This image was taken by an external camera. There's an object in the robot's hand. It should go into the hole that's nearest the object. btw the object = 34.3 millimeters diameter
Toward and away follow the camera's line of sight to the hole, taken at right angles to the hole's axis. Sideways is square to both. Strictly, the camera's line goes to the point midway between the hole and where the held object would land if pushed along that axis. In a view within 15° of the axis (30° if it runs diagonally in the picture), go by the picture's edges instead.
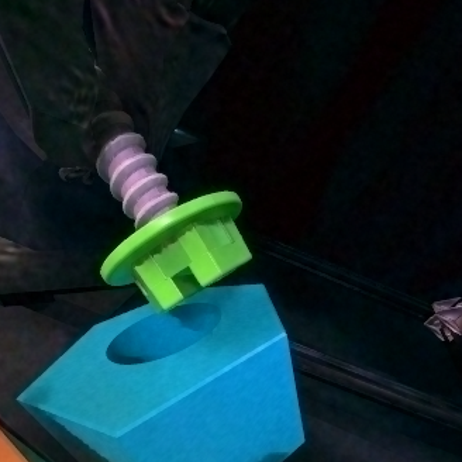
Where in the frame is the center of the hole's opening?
(166, 328)
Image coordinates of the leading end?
(204, 288)
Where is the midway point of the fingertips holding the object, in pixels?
(106, 171)
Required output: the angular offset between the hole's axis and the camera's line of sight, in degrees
68°
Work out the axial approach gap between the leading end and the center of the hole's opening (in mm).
13.9 mm
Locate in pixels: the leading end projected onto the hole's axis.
(147, 287)
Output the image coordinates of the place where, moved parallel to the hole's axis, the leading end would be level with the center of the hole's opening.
(221, 336)
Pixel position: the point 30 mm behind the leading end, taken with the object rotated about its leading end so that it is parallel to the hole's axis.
(152, 130)
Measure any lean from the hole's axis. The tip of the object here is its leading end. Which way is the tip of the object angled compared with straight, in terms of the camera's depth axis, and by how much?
Toward the camera, 18°
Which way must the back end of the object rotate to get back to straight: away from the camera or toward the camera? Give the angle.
Toward the camera, 18°
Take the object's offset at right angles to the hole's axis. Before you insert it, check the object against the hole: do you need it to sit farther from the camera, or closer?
Farther
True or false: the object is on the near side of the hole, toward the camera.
True
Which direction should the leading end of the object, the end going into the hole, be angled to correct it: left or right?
left
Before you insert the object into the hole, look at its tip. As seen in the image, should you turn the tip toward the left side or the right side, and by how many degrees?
The left side, 12 degrees
